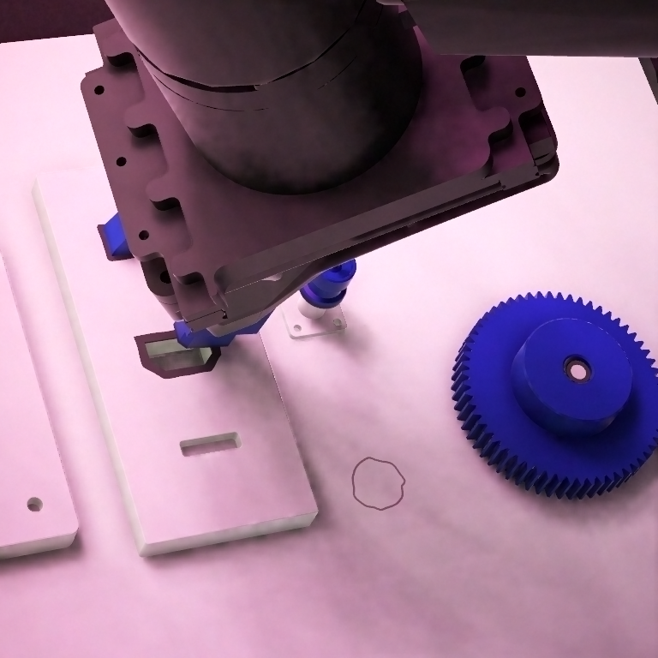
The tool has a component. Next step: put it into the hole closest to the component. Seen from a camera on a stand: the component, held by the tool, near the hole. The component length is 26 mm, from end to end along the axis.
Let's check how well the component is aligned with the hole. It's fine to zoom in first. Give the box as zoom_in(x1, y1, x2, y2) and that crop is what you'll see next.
zoom_in(110, 250, 290, 430)
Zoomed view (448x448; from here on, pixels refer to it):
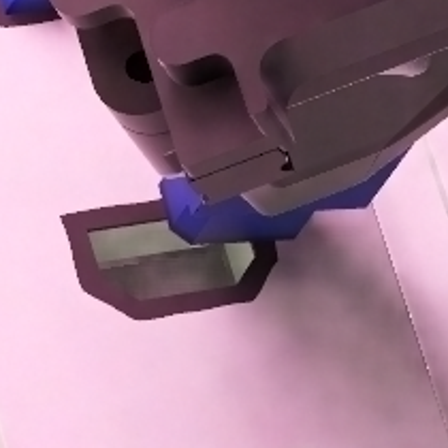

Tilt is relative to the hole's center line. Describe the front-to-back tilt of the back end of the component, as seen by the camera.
Leaning away from the camera

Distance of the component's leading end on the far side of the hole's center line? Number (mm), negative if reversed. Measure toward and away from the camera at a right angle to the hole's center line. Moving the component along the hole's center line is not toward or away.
7.0

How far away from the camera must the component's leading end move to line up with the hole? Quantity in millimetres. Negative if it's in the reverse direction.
-7.0

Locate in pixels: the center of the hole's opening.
(175, 255)

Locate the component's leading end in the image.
(234, 211)

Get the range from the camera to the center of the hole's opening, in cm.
65.9 cm

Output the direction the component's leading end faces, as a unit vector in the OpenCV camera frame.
[-0.38, 0.48, 0.79]

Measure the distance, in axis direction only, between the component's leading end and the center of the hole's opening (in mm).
2.1 mm

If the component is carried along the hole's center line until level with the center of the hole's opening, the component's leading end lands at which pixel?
(230, 220)
